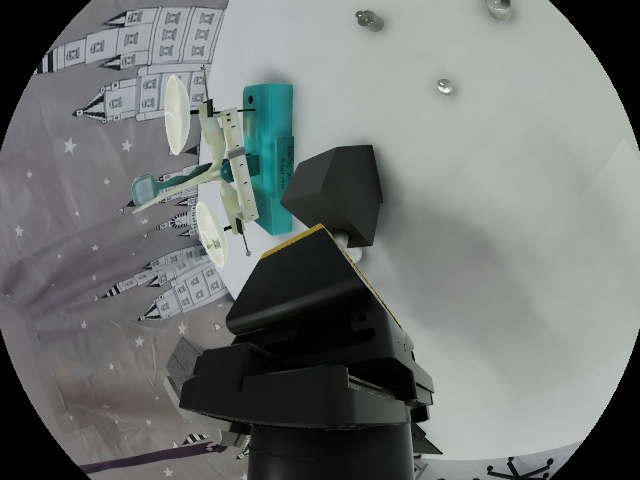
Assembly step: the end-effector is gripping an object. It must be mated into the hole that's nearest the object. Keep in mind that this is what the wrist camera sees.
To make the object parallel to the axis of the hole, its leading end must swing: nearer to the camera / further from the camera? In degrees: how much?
Nearer, 10°

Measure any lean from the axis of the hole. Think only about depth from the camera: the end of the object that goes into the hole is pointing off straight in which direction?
Away from the camera

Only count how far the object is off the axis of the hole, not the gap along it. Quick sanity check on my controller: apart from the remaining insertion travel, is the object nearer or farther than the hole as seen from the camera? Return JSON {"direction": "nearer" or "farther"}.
{"direction": "nearer"}

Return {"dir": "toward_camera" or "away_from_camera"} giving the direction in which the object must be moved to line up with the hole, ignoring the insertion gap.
{"dir": "away_from_camera"}

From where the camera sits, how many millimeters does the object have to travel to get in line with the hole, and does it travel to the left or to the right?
2 mm, to the right

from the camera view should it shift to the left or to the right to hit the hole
to the right
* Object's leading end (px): (337, 235)
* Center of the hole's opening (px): (340, 235)
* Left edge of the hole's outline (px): (328, 232)
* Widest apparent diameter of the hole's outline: 24 px
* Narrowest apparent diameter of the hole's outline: 11 px
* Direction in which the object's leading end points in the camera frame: [0.27, -0.76, 0.59]
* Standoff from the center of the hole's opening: 2 mm
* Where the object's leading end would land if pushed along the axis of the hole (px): (338, 232)
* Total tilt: 10°
